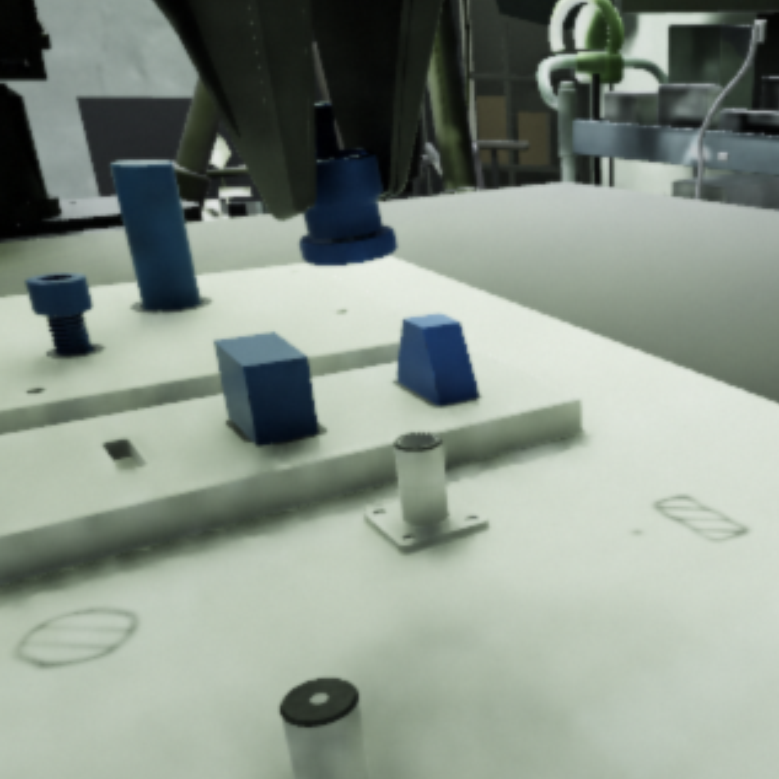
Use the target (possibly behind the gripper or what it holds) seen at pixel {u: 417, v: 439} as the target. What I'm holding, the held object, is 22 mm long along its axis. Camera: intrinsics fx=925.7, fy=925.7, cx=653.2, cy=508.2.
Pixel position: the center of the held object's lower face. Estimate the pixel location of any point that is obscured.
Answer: [351, 255]
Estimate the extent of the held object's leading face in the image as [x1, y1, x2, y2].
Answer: [303, 244, 398, 267]
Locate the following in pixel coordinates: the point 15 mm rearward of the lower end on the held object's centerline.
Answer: [329, 155]
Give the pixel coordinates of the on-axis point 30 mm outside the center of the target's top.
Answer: [400, 268]
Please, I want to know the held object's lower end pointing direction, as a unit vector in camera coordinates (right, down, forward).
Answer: [0.06, 0.88, 0.48]
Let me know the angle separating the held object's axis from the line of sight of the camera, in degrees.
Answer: 78°
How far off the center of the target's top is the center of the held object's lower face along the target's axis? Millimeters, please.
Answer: 33 mm
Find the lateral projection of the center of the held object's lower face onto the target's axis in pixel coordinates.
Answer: [398, 252]
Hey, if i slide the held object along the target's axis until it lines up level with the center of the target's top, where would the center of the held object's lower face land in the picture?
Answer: [374, 446]
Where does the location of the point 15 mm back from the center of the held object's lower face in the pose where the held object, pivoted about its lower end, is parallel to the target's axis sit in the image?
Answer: [338, 154]
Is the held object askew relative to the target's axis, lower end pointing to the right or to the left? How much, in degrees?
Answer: Right, 5°
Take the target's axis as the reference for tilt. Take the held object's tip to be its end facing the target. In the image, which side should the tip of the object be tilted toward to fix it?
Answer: Left
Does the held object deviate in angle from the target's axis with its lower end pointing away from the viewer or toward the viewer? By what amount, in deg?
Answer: Away, 1°
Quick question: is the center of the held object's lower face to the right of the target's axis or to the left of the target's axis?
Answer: Left
